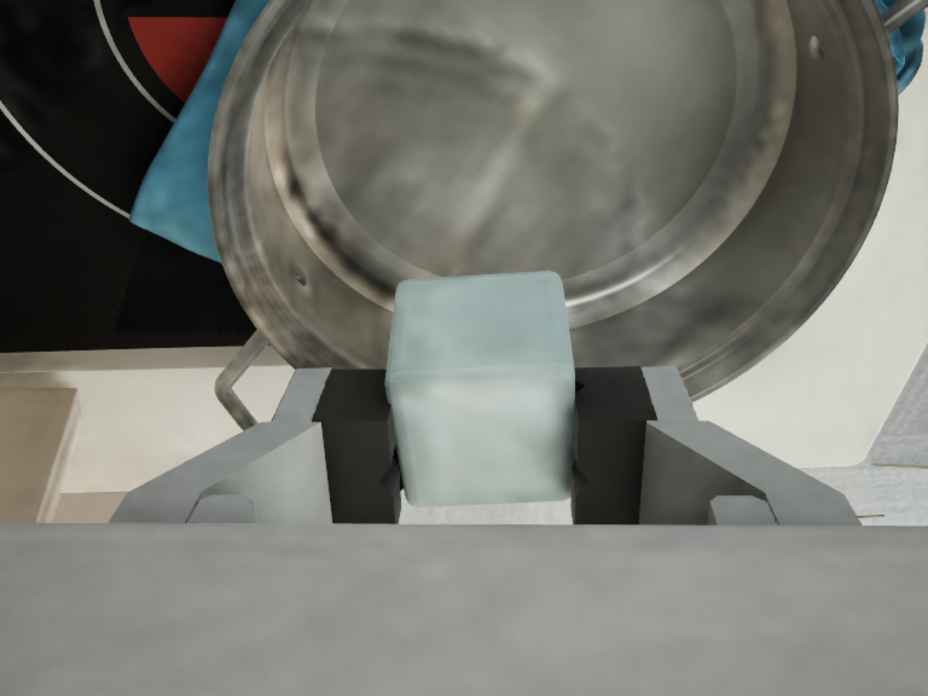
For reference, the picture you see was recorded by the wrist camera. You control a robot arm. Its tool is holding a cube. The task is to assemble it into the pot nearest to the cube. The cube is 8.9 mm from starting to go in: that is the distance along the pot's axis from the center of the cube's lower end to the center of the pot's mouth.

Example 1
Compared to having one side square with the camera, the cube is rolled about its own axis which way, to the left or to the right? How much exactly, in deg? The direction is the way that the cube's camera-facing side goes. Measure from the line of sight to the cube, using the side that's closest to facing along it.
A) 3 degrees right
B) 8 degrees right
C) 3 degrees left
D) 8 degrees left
C
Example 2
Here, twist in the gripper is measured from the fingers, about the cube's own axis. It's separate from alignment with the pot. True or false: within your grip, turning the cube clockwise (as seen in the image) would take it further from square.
False
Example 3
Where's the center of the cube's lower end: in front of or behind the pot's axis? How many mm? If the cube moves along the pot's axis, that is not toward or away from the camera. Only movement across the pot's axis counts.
12 mm behind
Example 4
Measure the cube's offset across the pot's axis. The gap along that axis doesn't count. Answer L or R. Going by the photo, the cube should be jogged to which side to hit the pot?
R
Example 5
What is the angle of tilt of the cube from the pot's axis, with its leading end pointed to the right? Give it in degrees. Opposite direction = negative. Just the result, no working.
4
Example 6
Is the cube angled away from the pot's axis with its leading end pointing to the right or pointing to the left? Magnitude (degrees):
4 degrees right
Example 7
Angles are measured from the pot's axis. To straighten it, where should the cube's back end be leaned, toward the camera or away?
It should be leaned away from the camera.
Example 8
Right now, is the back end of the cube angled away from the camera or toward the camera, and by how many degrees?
Toward the camera, 6 degrees
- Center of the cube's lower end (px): (483, 336)
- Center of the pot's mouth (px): (555, 221)
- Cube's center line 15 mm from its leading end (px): (484, 403)
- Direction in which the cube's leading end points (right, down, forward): [0.01, -0.63, 0.78]
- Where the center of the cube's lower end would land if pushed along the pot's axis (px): (477, 299)
